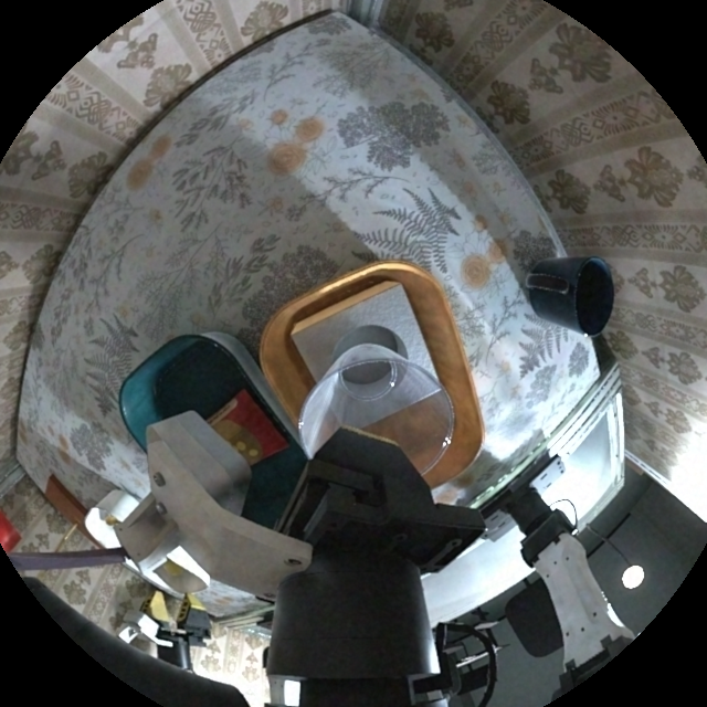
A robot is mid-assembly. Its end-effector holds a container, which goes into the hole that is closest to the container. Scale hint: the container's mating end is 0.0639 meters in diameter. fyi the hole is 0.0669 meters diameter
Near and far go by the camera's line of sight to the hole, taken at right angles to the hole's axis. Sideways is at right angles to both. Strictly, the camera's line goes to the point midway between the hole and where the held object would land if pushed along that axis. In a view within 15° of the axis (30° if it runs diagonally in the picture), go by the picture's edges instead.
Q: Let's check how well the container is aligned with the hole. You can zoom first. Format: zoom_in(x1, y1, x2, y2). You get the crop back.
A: zoom_in(240, 280, 450, 490)
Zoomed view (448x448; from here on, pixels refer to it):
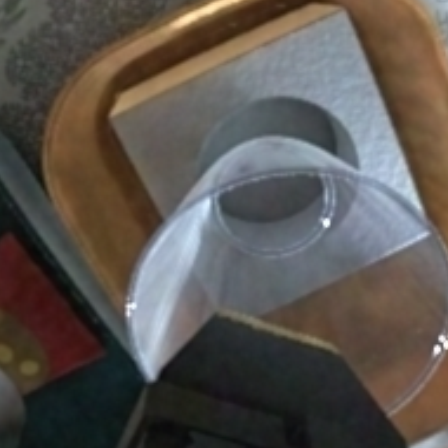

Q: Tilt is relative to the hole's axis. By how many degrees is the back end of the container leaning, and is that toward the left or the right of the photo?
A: 5°, toward the left.

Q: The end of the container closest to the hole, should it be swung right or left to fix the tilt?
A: It should be swung left.

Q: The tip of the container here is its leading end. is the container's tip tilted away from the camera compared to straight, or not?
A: yes

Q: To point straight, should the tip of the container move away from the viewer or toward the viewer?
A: toward
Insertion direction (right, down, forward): [-0.11, -0.28, 0.95]
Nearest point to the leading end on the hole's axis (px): (280, 182)
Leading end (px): (272, 198)

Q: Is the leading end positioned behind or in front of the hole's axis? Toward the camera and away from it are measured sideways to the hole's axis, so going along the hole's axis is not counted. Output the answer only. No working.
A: Behind

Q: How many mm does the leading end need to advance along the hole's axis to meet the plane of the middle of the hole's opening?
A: Can't tell exactly from this far: about 0 to 16 mm. A closer look would help.
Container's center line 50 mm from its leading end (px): (281, 251)
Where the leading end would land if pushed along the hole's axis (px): (270, 195)
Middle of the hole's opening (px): (278, 179)
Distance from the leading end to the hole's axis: 7.4 mm
